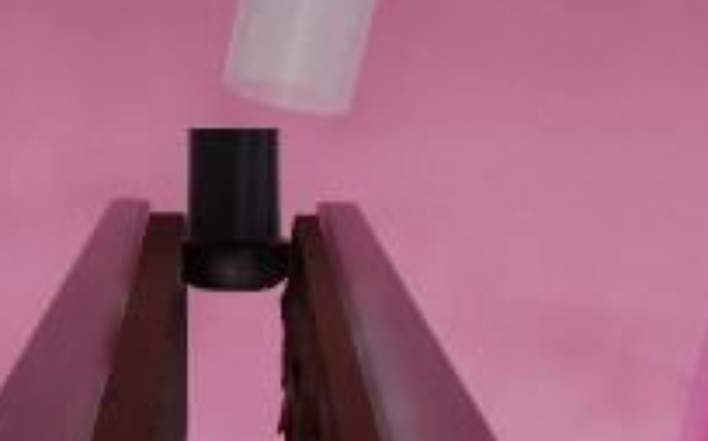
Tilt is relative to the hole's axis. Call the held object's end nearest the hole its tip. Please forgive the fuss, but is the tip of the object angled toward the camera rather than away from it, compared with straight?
No
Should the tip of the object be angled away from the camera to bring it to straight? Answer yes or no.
no
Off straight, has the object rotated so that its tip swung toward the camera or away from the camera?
Away from the camera
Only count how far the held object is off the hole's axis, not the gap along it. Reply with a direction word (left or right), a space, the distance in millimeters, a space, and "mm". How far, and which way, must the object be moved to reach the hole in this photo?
right 3 mm
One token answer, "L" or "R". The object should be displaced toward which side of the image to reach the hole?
R
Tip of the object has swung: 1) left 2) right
1
